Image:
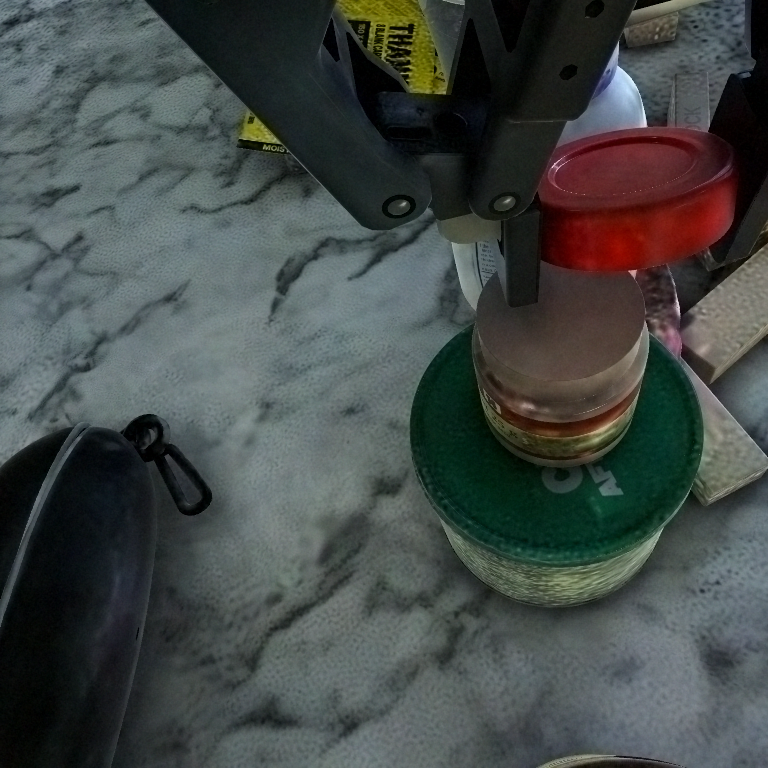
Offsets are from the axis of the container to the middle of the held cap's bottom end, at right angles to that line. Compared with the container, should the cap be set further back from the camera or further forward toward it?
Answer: Further forward
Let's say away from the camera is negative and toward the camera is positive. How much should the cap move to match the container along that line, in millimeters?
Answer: +12 mm
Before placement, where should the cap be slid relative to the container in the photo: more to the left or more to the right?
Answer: It should be slid more to the left.
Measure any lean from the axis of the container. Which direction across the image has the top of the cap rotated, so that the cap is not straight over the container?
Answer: Left
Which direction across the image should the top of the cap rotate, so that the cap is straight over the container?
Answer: Right
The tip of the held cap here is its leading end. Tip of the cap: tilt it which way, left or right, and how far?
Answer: 7° to the left
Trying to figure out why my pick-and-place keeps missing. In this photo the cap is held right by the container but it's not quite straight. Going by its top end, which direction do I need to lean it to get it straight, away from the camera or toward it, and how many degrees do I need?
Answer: Toward the camera, 23°
